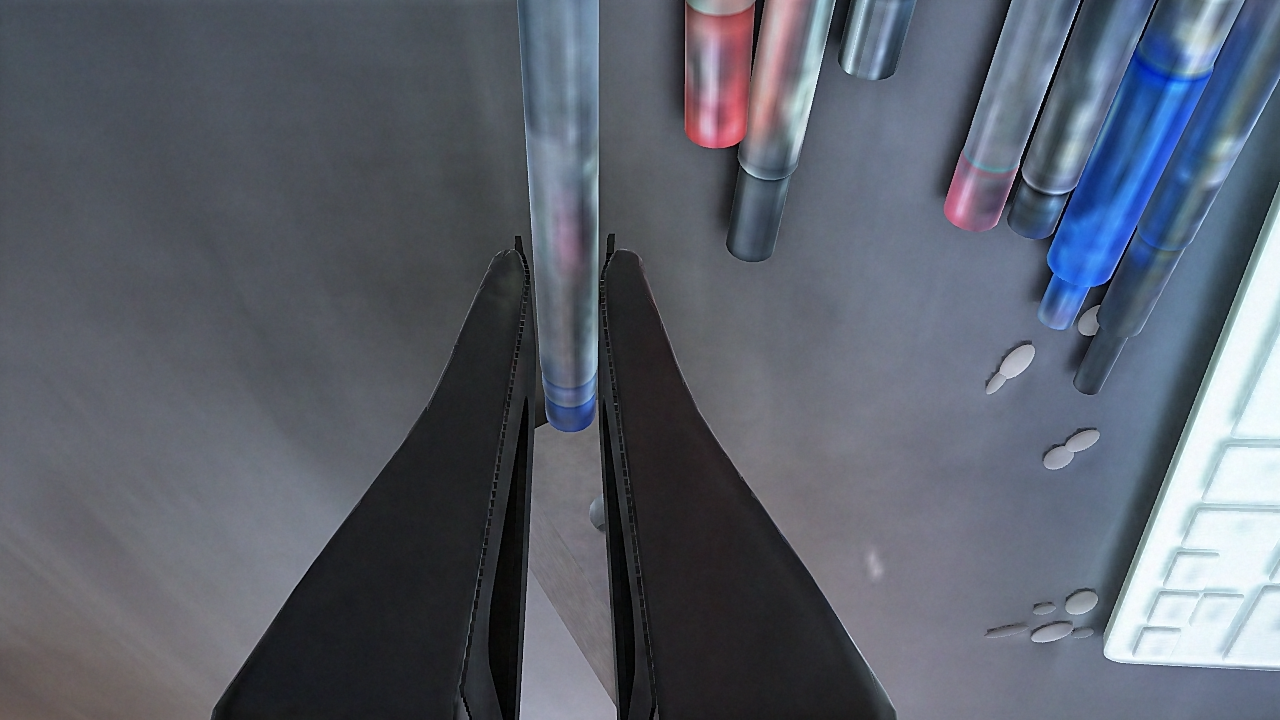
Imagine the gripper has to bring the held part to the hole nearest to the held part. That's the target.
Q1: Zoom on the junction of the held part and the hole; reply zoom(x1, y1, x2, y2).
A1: zoom(380, 220, 820, 660)
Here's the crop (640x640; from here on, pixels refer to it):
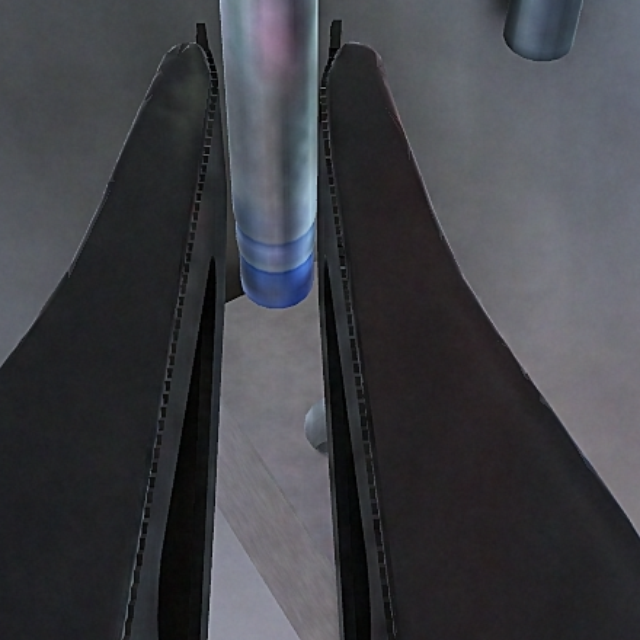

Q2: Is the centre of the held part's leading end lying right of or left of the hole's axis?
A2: left

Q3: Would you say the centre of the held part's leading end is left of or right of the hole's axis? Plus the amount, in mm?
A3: 7 mm left

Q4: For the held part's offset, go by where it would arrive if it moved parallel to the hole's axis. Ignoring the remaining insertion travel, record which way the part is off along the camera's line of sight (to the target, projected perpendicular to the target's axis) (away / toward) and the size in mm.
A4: Toward, 5 mm

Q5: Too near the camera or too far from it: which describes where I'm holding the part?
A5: Too near the camera.
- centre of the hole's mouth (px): (341, 425)
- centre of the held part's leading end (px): (277, 282)
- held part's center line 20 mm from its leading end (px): (273, 157)
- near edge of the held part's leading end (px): (277, 312)
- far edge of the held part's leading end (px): (277, 254)
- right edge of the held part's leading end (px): (313, 282)
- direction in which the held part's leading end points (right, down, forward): [-0.03, 0.64, 0.77]
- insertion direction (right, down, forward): [-0.03, 0.64, 0.76]
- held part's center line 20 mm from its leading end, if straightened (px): (273, 155)
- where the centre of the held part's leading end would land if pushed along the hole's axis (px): (282, 457)
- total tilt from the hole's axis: 0°
